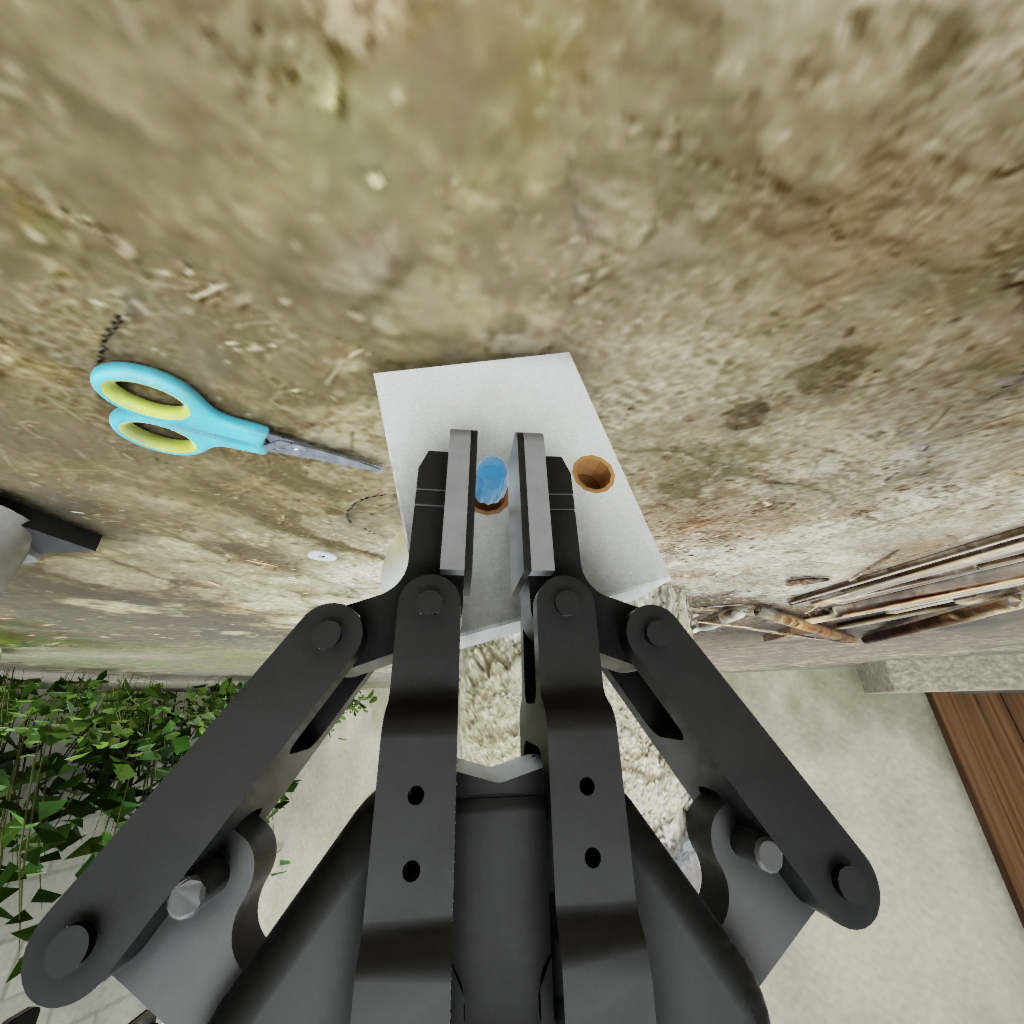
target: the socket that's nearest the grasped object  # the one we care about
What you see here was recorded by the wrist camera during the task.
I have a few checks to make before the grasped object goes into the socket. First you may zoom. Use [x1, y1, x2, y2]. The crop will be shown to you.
[430, 430, 540, 540]
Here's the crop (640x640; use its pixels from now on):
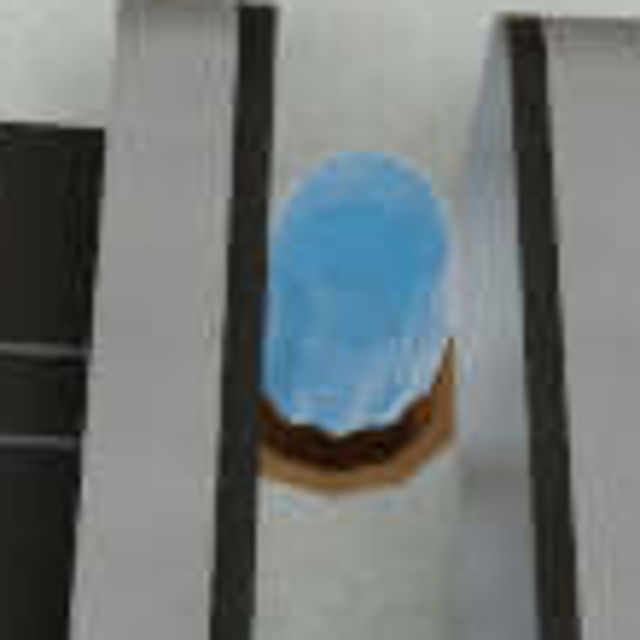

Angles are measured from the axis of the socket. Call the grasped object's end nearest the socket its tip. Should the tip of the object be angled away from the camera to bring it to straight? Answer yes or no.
no

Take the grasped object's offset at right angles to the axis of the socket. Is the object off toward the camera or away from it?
away

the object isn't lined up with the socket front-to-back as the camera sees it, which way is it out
back, away from the camera

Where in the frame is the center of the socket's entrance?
[333, 372]

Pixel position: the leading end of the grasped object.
[339, 337]

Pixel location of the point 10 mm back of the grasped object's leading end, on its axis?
[354, 273]

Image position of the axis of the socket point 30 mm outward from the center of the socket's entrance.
[390, 53]

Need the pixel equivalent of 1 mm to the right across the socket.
18.1

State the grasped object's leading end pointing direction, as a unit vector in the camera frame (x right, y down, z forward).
[-0.13, 0.26, 0.96]

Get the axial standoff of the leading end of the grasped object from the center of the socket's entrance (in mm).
2.9

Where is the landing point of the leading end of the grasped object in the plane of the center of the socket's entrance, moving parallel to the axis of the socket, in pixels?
[335, 362]
